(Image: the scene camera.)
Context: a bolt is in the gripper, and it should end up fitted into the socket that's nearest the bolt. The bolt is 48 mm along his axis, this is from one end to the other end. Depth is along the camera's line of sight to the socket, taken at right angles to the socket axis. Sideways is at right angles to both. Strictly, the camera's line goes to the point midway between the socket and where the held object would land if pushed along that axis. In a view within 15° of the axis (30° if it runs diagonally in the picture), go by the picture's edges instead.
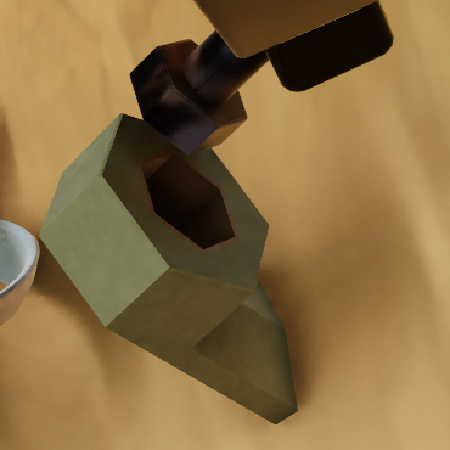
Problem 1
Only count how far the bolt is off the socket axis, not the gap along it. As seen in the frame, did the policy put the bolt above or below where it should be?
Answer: Above

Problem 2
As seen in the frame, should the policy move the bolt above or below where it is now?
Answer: Below
